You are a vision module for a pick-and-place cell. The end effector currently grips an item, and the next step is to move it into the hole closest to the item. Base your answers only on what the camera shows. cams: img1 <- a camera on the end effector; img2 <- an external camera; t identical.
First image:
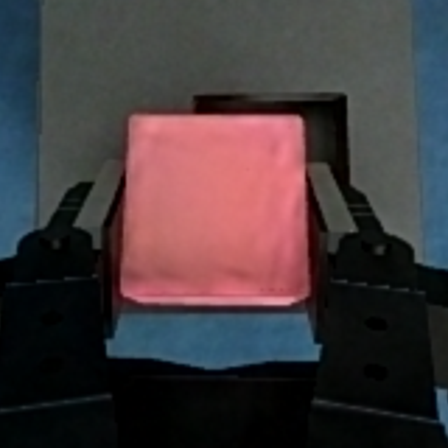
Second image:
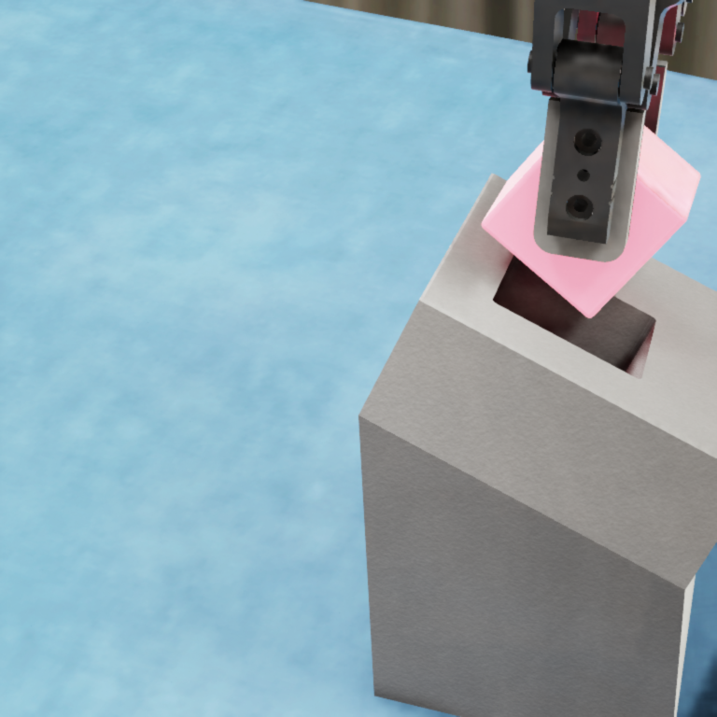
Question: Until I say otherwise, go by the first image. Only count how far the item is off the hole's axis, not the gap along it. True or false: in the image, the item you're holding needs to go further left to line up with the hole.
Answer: False
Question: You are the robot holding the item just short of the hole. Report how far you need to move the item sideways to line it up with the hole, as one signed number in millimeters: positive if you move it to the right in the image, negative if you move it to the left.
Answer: +14.1 mm
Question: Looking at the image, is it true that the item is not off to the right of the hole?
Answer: Yes
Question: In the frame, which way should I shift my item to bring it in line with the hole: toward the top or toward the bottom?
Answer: top
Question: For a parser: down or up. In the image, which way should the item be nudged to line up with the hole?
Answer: up
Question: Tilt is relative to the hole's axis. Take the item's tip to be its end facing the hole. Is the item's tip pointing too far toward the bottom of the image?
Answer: Yes
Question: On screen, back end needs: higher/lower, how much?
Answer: Lower, 13.1°
